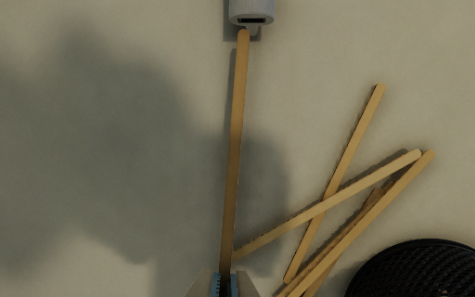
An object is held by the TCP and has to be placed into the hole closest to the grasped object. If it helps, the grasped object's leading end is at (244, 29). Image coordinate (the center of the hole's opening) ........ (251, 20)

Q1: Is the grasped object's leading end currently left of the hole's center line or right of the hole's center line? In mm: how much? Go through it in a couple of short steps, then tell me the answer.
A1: Leading end at (244, 29), hole at (251, 20)
Gap along the axis ≈ 3.0 mm
Pushed straight in, it lands at (244, 20)
Its miss has a component of 7.1 px left
Scale that way ≈ 2.65 px/mm
Offset = 7.1 / 2.65 = 2.7 mm
So: 2.7 mm left
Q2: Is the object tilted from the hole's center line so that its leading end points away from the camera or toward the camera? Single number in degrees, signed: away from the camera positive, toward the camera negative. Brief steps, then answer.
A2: If it were straight, the object would be seen about 76° from end-on
It's seen about 72° from end-on
Its rear end leans 76 - 72 = 4° toward the camera, so its leading end points away from the camera
So: 4
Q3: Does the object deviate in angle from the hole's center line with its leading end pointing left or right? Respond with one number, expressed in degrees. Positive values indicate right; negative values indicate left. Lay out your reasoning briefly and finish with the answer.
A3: Leading end at (244, 29)
50 mm back along its center line: (233, 159)
If it were straight, that would be at (242, 158)
The difference has a component of 8.0 px left
At about 2.48 px/mm, that's 8.0 / 2.48 = 3.2 mm
Its rear end leans asin(3.2 / 50) = 4° that way, so its leading end points right
So: 4
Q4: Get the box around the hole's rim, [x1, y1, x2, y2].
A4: [239, 18, 263, 22]
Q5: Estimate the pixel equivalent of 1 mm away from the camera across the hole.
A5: 0.8
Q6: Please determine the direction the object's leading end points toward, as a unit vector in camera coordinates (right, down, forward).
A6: [0.08, -0.99, -0.09]
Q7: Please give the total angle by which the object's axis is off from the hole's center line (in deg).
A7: 6
